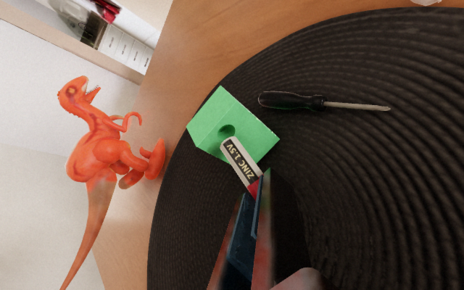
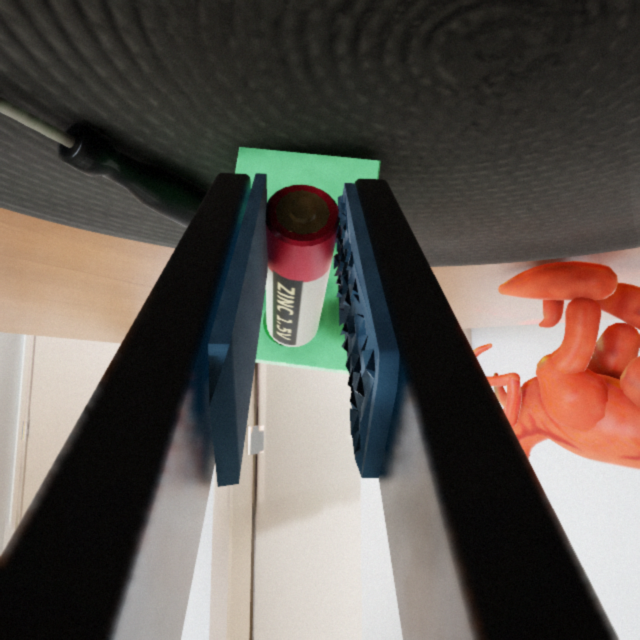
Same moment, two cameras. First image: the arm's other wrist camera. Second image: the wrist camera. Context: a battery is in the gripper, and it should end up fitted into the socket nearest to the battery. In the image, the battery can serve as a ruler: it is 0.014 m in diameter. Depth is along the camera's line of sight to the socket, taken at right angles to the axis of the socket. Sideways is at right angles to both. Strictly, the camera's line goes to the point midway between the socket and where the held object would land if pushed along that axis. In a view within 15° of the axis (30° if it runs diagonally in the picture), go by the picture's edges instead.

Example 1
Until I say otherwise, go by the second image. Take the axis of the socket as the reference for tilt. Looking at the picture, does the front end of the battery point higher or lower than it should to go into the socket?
lower

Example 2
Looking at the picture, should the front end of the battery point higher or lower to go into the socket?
higher

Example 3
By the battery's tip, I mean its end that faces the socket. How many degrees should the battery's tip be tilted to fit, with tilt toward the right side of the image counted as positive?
8°

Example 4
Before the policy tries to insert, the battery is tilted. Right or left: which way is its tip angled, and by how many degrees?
Left, 8 degrees

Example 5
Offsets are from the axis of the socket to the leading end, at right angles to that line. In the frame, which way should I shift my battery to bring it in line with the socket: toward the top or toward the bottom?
top

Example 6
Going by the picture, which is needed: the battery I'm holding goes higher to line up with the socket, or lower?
higher

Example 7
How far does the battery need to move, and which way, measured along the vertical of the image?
2 mm toward the top

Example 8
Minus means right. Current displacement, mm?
-3 mm

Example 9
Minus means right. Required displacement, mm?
3 mm

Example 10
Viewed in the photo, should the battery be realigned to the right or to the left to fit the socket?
Left
